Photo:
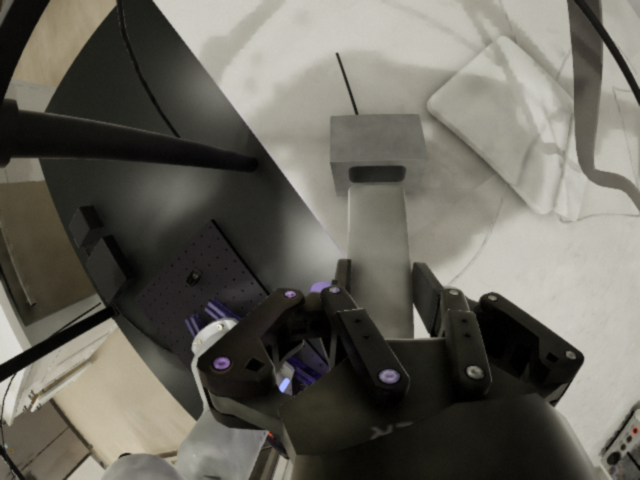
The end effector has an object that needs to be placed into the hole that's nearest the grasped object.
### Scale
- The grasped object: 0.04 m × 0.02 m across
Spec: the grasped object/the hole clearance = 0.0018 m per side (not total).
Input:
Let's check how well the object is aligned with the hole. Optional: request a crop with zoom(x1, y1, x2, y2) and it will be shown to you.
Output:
zoom(230, 100, 520, 390)
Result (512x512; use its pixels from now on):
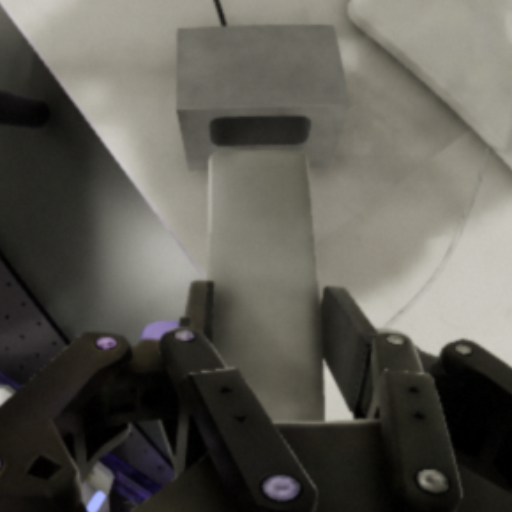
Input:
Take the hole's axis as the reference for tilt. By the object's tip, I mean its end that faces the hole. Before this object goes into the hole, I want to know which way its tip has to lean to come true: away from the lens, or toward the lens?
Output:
Toward the lens
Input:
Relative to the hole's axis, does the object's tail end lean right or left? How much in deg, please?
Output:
0 degrees
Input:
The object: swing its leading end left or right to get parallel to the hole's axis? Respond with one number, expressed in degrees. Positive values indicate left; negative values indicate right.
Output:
0
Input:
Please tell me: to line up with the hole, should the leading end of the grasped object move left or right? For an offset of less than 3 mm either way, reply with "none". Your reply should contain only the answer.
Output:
none
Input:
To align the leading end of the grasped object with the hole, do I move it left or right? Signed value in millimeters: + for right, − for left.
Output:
1.9
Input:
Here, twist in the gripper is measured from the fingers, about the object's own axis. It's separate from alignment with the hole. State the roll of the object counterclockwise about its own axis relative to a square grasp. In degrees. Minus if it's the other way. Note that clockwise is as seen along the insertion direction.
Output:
7
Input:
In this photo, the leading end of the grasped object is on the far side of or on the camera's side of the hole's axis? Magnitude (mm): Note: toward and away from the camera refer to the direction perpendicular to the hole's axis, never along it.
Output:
camera's side, 4.8 mm
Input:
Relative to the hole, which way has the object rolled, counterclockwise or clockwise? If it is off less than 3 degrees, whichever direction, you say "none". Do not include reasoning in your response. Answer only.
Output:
none
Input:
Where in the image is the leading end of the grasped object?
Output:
[257, 159]
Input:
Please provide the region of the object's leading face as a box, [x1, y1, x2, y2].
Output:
[211, 147, 304, 171]
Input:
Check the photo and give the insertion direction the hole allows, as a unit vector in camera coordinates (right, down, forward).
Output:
[0.03, -0.94, 0.33]
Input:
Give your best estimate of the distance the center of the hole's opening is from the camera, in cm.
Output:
22.3 cm
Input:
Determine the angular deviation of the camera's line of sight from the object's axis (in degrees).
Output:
55 degrees
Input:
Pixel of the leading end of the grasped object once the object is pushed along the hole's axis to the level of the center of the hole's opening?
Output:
[255, 125]
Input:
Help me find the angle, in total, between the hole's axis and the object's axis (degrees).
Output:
6 degrees
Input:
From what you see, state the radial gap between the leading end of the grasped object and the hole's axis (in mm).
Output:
5.1 mm
